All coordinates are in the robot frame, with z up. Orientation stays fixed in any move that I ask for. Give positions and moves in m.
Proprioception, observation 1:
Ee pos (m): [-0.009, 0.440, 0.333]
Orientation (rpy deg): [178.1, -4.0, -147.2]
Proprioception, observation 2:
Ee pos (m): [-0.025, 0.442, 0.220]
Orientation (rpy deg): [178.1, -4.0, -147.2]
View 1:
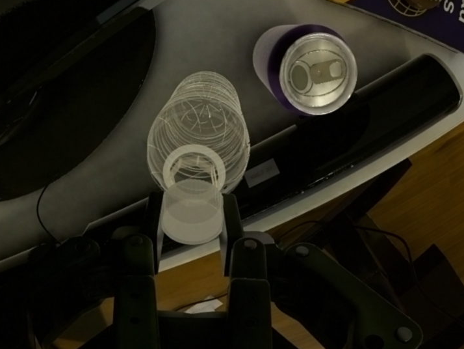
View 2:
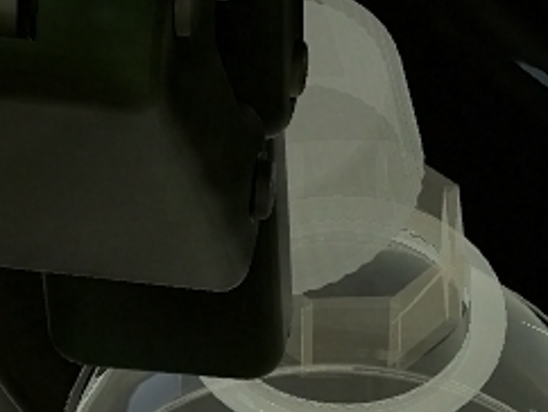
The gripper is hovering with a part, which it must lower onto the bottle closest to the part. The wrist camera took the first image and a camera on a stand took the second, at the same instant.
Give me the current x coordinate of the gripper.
-0.025
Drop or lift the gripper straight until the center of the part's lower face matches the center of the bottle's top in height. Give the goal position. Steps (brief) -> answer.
Now at [-0.025, 0.442, 0.220]
Move by [0.000, 0.000, -0.005]
x: -0.025 + 0.000 = -0.025
y: 0.442 + 0.000 = 0.442
z: 0.220 - 0.005 = 0.215
Answer: [-0.025, 0.442, 0.215]
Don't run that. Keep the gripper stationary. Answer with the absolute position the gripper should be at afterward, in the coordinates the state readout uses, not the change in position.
[-0.025, 0.442, 0.220]
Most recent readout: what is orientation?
[178.1, -4.0, -147.2]
